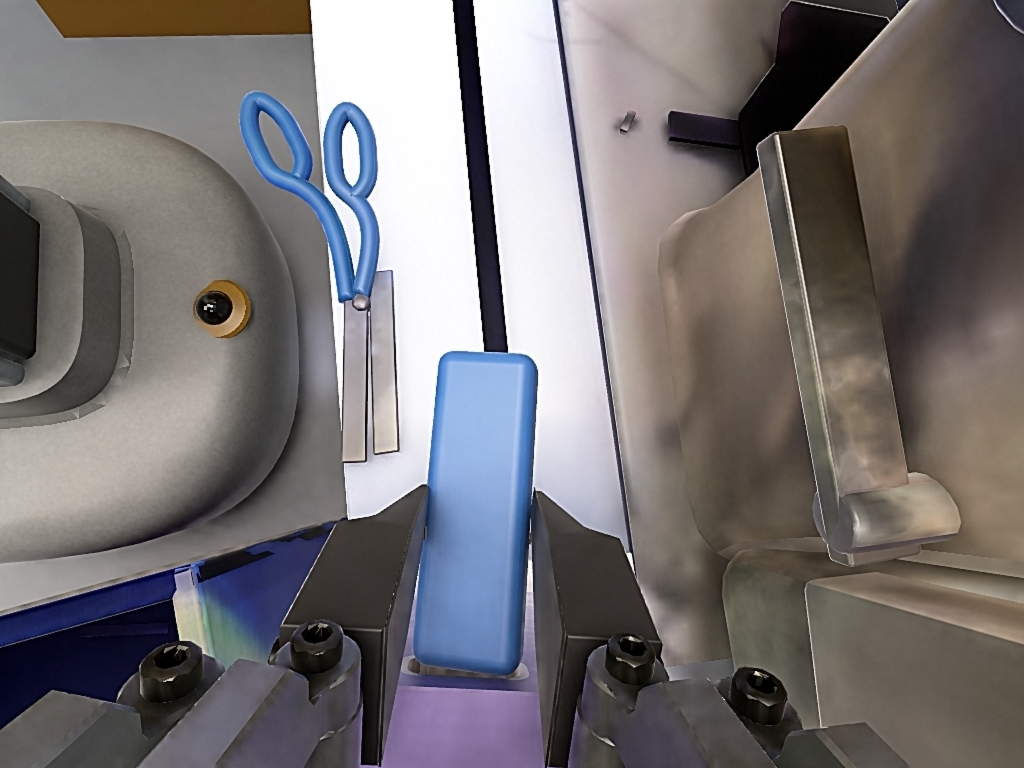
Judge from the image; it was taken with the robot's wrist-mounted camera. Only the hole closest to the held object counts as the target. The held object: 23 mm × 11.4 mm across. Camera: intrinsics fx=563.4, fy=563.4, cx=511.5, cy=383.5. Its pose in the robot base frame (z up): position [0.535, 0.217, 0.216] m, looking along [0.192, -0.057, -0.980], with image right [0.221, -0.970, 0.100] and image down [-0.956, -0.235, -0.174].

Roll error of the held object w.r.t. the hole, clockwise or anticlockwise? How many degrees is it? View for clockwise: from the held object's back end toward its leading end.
Clockwise, 14.0°
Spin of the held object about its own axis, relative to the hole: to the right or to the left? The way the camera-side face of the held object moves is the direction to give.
Left
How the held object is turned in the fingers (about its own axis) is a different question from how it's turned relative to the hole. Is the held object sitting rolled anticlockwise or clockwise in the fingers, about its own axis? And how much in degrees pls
Clockwise, 13.0°
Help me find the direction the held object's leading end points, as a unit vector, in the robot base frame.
[-0.99, -0.15, 0.02]
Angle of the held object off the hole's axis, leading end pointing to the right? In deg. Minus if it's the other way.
0.5
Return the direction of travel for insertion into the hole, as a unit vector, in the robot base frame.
[-0.99, -0.15, 0.00]
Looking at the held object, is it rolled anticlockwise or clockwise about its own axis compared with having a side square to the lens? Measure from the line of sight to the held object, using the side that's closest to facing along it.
Clockwise
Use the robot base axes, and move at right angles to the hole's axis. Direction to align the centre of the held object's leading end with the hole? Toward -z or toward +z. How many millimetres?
-z, 2.0 mm
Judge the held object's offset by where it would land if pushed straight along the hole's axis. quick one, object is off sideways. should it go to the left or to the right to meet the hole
to the left
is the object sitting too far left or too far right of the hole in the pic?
too far right
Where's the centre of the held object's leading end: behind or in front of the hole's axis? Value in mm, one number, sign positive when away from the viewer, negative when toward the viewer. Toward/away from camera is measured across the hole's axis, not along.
-2.0
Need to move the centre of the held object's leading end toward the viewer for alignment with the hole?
No
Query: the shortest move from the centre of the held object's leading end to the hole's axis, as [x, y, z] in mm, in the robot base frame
[-0.1, 0.6, -2.0]
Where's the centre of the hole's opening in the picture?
(464, 667)
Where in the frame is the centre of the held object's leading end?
(467, 668)
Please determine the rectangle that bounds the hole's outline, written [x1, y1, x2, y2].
[407, 656, 519, 678]
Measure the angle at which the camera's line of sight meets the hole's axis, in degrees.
73.6°
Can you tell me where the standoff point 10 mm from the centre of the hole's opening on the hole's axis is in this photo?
(468, 617)
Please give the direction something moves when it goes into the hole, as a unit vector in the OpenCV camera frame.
[-0.08, 0.98, -0.18]
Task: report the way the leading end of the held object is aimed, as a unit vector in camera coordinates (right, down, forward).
[-0.07, 0.98, -0.20]
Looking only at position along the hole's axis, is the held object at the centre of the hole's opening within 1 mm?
Yes
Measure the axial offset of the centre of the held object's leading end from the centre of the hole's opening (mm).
0.3 mm
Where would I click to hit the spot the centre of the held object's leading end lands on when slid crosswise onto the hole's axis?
(464, 665)
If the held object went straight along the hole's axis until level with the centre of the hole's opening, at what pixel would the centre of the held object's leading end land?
(467, 670)
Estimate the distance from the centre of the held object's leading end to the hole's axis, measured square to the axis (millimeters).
2.1 mm
